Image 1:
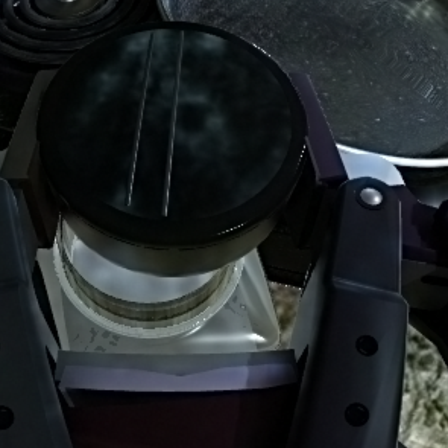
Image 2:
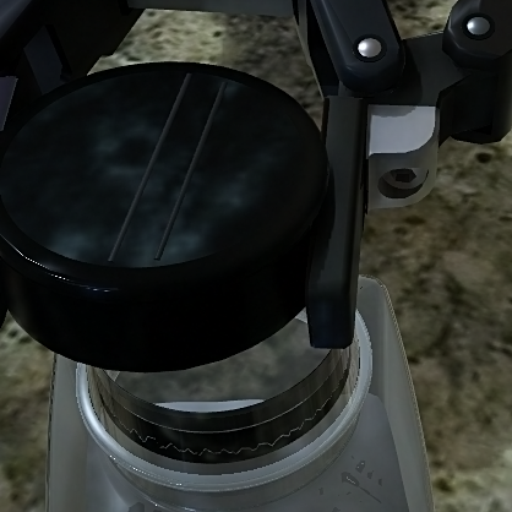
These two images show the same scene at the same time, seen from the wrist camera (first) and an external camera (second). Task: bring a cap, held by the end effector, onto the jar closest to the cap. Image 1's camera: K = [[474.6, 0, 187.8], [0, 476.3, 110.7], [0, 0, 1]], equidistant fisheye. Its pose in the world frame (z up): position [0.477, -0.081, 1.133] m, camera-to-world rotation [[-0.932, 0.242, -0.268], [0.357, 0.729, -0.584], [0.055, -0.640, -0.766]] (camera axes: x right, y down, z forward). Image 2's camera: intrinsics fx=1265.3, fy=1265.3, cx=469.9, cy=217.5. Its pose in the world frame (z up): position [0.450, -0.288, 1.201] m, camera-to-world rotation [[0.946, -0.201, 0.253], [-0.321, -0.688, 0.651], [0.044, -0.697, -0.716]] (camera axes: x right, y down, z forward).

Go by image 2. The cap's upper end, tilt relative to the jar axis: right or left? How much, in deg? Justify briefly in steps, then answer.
Leading end at (168, 248)
10 mm back along its center line: (161, 205)
If it were straight, that would be at (160, 206)
The difference has a component of 1.0 px right
At about 6.32 px/mm, that's 1.0 / 6.32 = 0.2 mm
Its upper end leans asin(0.2 / 10) = 1° that way, so its leading end points left
=> 1 degree right

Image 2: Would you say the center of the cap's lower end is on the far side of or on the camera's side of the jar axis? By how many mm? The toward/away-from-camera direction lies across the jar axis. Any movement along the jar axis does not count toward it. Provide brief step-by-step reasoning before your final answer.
Image 2: leading end at (168, 248), jar at (217, 308)
Image 1: leading end at (171, 163), jar at (147, 218)
Let g be the gap along the axis, d the offset away from image 2's camera, and s the offset to the right in image 2
s ≈ -6.6 mm
In image 2 it looks 11.3 mm out along the axis: 0.65 g + 0.76 d + 0.02 s = 11.3
In image 1 it looks 12.3 mm out along the axis: 0.45 g - 0.87 d - 0.2 s = 12.3
Solving: g = 20.2 mm, d = -2.2 mm
=> 2.2 mm to the camera's side

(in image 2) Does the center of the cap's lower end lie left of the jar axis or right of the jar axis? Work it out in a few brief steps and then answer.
Leading end at (168, 248), jar at (217, 308)
Gap along the axis ≈ 20.0 mm
Pushed straight on, it lands at (182, 324)
Its miss has a component of 37.4 px left
Scale that way ≈ 5.67 px/mm
Offset = 37.4 / 5.67 = 6.6 mm
=> Left

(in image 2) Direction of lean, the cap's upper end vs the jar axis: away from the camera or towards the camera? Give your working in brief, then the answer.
If it were straight, the cap would be seen about 44° from end-on
It's seen about 46° from end-on
Its upper end leans 46 - 44 = 2° away from the camera, so its leading end points towards the camera
=> Away
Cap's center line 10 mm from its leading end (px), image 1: (172, 138)
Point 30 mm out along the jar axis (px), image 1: (144, 151)
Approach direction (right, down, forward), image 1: [-0.05, 0.64, 0.77]
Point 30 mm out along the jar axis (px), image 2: (199, 190)
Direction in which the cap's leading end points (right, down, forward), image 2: [-0.05, 0.72, 0.69]
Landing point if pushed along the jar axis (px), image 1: (169, 205)
